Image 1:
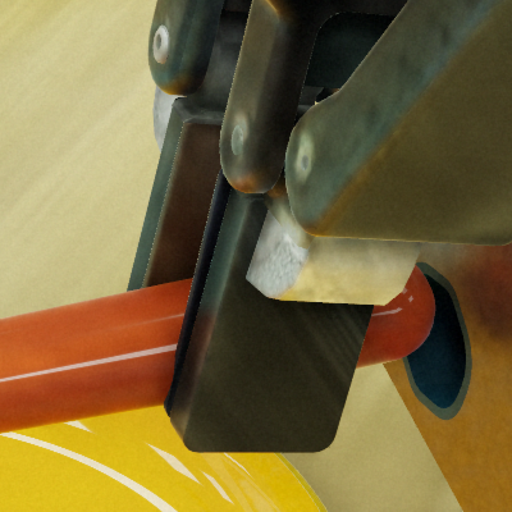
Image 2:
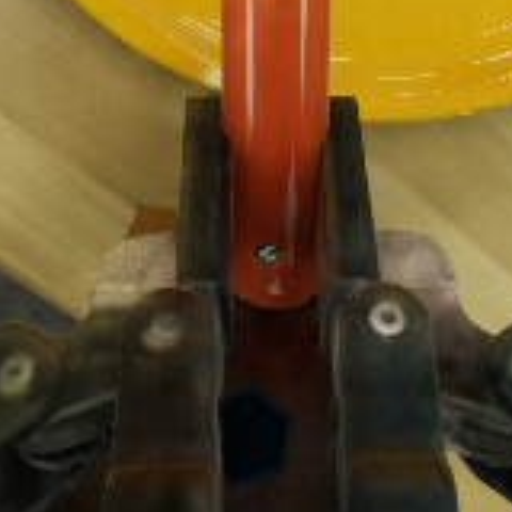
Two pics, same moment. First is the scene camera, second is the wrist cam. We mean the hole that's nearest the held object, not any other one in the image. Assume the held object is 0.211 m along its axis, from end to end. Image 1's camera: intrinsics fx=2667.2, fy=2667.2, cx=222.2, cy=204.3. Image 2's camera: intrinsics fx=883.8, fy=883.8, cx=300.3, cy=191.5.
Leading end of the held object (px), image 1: x=427, y=293
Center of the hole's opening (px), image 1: x=432, y=340
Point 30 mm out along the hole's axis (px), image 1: x=231, y=350
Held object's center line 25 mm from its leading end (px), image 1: x=255, y=326
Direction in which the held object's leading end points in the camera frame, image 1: [0.94, -0.17, 0.30]
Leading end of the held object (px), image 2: x=274, y=298
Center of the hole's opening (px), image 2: x=275, y=272
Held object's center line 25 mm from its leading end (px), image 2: x=274, y=192
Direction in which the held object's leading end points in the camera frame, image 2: [-0.02, 0.78, 0.62]
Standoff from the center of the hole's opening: 3 mm
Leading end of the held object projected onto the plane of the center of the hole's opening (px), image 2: x=274, y=306
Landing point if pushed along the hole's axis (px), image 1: x=444, y=292

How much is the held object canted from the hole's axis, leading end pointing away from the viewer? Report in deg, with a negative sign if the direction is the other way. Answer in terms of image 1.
-5.8

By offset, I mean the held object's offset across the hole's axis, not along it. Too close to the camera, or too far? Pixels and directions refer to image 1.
Too close.

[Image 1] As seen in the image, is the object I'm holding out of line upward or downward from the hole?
upward

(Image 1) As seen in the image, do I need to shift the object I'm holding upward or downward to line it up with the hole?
downward

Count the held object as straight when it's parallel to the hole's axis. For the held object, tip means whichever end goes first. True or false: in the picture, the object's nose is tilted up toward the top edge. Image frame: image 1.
True
